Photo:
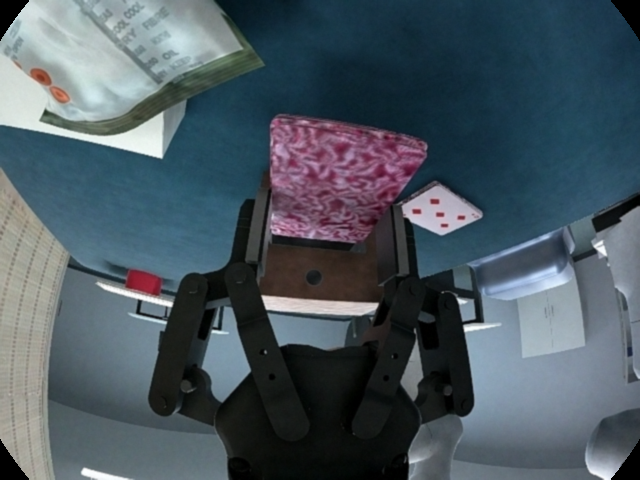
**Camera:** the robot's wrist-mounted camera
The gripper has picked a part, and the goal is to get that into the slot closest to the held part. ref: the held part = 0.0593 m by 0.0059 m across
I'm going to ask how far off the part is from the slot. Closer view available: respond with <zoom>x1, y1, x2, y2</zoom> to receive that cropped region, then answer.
<zoom>170, 70, 400, 300</zoom>
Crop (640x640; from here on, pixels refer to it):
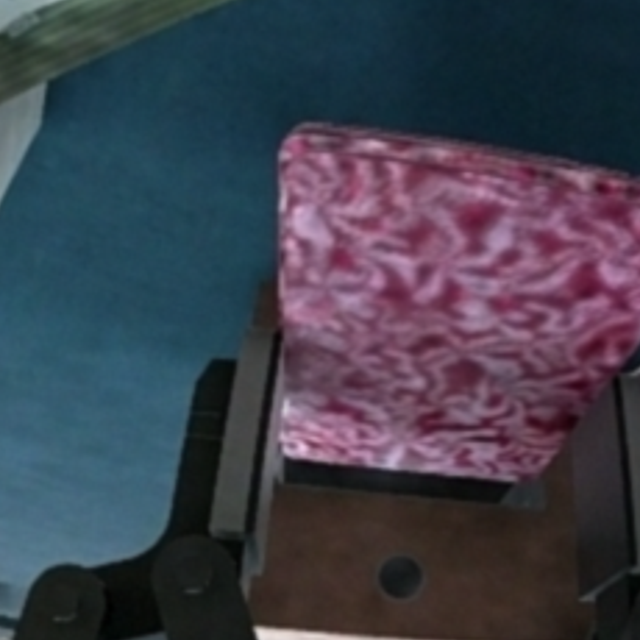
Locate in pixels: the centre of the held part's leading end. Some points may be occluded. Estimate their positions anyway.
x=411, y=459
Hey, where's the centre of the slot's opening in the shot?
x=405, y=475
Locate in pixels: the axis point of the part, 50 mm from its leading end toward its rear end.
x=455, y=332
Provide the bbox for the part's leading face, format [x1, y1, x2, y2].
[287, 435, 529, 483]
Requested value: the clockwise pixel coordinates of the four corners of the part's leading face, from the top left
x=290, y=435, x=529, y=460, x=529, y=483, x=287, y=459
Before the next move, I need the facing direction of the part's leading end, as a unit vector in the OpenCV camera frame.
[-0.15, 0.40, 0.90]
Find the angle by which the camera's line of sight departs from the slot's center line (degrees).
25 degrees
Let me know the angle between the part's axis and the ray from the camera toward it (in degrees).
26 degrees
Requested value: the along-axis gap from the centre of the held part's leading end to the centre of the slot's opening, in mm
15.0 mm
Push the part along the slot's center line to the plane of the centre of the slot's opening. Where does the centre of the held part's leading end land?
x=401, y=485
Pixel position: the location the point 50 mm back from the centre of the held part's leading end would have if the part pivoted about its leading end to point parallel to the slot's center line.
x=459, y=333
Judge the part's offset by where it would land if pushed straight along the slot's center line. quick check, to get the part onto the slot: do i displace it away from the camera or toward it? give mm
away from the camera, 2.8 mm
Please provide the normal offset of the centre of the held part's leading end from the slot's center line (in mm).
2.8 mm
